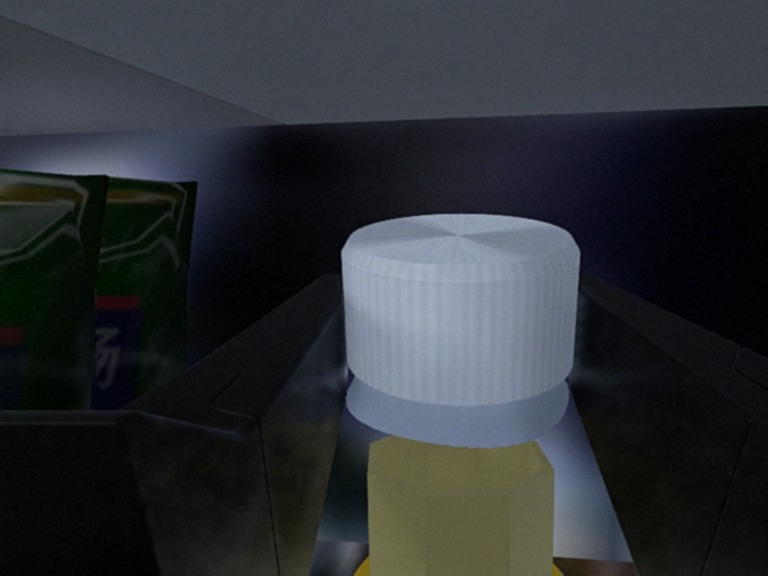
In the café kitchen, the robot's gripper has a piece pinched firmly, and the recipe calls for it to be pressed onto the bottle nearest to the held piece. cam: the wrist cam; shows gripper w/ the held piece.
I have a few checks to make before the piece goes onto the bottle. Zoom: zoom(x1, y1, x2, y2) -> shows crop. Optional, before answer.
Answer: zoom(250, 160, 650, 560)
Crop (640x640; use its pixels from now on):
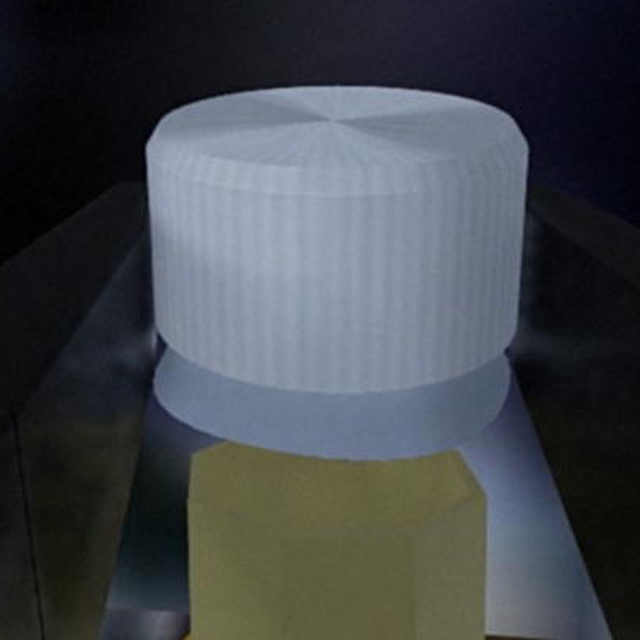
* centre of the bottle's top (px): (331, 472)
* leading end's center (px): (331, 365)
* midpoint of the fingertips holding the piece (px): (311, 228)
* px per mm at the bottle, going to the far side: 3.8
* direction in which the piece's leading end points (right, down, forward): [0.03, 0.95, 0.30]
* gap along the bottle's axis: 10.4 mm
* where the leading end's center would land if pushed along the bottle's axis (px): (332, 459)

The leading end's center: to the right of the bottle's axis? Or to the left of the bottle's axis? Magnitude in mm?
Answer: 0.0 mm

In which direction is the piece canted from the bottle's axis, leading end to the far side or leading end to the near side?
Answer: far side

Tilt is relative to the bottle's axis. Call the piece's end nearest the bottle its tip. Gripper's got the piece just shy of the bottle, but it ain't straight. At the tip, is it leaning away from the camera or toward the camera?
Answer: Away

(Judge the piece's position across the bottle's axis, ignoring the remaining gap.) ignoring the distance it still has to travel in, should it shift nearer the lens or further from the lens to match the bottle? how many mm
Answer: nearer the lens, 3.6 mm

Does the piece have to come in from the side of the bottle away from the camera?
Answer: Yes

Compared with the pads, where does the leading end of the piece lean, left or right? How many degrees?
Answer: right, 1°

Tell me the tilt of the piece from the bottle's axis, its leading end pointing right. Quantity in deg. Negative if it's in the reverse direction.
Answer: 0
